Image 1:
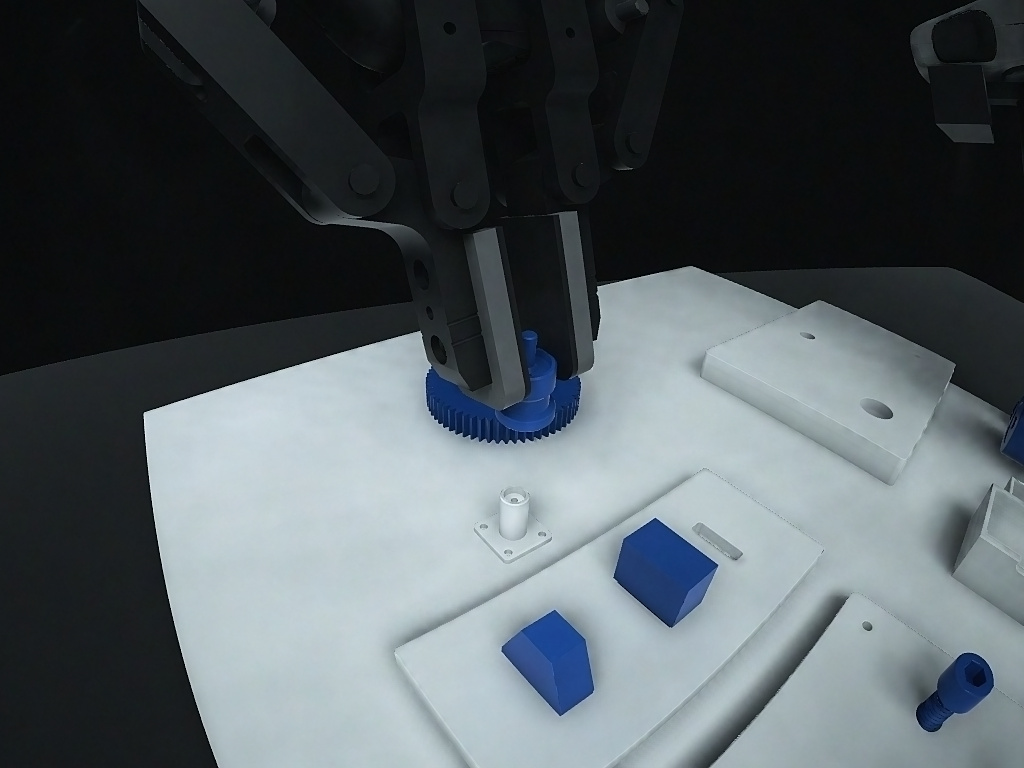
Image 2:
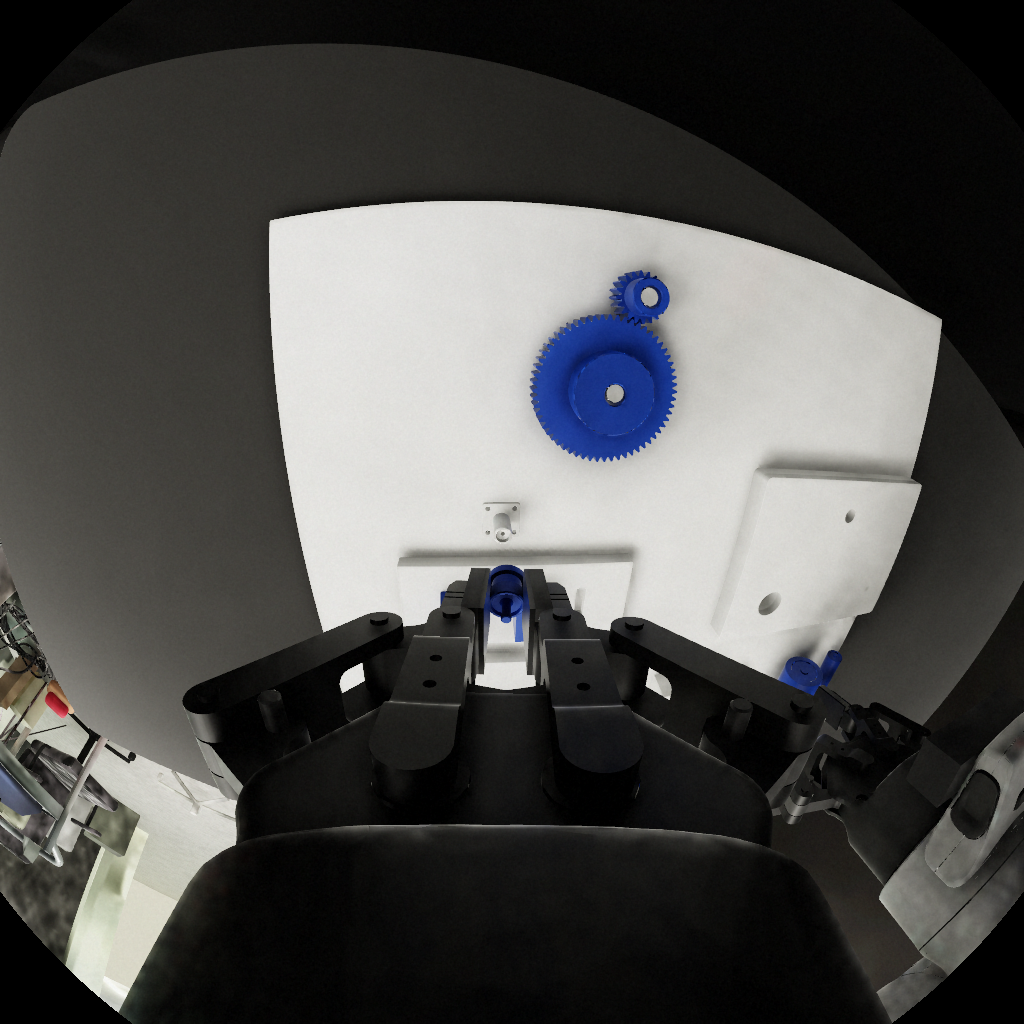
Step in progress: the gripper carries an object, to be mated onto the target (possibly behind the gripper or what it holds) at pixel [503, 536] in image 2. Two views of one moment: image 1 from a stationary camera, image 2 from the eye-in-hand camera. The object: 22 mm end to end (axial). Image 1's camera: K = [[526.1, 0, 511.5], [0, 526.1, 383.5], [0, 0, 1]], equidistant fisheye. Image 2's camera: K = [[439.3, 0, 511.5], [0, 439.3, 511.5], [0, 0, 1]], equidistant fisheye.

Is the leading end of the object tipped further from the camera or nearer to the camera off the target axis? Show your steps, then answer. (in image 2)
If it were straight, the object would be seen about 35° from end-on
It's seen about 39° from end-on
Its rear end leans 39 - 35 = 4° further from the camera, so its leading end points nearer to the camera
Answer: nearer

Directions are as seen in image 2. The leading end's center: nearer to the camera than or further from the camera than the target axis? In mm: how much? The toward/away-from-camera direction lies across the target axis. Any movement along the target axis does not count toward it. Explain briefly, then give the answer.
Image 2: leading end at (506, 578), target at (503, 536)
Image 1: leading end at (524, 413), target at (514, 494)
Let g be the gap along the axis, d the offset away from image 2's camera, and s the offset to the right in image 2
s ≈ -0.6 mm
In image 2 it looks 16.3 mm out along the axis: 0.49 g + 0.87 d = 16.3
In image 1 it looks 19.8 mm out along the axis: 0.73 g - 0.47 d + 0.49 s = 19.8
Solving: g = 29.1 mm, d = 2.4 mm
Answer: further, 2.4 mm

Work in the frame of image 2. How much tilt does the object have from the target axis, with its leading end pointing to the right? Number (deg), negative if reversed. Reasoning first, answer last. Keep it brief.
Leading end at (506, 578)
20 mm back along its center line: (506, 615)
If it were straight, that would be at (510, 611)
The difference has a component of 5.1 px to the left
At about 2.91 px/mm, that's 5.1 / 2.91 = 1.8 mm
Its rear end leans asin(1.8 / 20) = 5° that way, so its leading end points to the right
Answer: 5

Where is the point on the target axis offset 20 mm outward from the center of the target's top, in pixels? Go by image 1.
(517, 437)

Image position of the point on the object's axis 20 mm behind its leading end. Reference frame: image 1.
(528, 343)

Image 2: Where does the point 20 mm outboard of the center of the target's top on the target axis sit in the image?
(506, 560)

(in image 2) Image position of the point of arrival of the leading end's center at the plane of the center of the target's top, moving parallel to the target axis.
(502, 541)

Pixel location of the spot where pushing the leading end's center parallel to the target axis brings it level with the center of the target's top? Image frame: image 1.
(519, 500)
